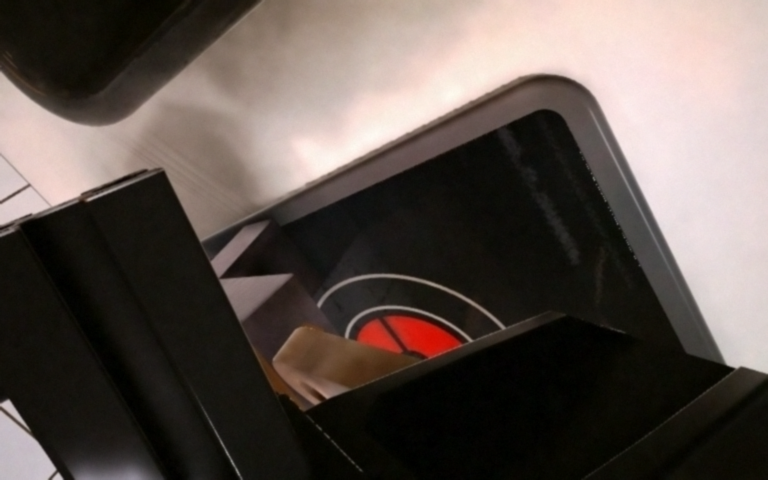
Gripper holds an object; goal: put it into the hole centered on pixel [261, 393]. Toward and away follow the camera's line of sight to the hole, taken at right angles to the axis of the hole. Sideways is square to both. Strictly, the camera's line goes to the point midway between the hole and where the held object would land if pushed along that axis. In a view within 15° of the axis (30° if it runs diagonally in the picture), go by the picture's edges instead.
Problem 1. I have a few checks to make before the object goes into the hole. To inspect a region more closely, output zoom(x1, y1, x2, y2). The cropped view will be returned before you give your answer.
zoom(120, 180, 420, 480)
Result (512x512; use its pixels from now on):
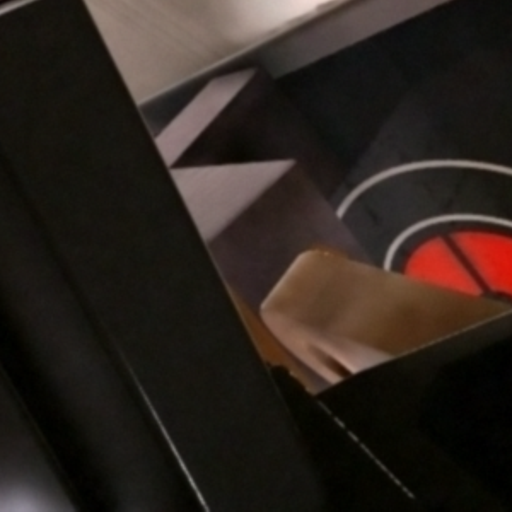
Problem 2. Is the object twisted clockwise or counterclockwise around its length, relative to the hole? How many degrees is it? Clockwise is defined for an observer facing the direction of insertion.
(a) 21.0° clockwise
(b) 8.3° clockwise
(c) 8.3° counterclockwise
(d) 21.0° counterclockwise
c
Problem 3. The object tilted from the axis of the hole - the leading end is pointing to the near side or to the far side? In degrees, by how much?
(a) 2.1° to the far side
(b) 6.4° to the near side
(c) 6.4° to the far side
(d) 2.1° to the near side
b
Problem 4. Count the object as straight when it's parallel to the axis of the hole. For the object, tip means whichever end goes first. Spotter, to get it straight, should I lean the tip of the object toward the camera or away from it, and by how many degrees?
Away from the camera, 6.4°
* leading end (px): (304,317)
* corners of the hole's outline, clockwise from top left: (166,334), (218,283), (309,392), (263,444)
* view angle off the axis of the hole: 25.2°
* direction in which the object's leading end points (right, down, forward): [-0.65, -0.01, 0.76]
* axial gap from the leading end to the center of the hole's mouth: 14.1 mm
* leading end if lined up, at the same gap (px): (289,381)
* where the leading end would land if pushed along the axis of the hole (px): (255,306)
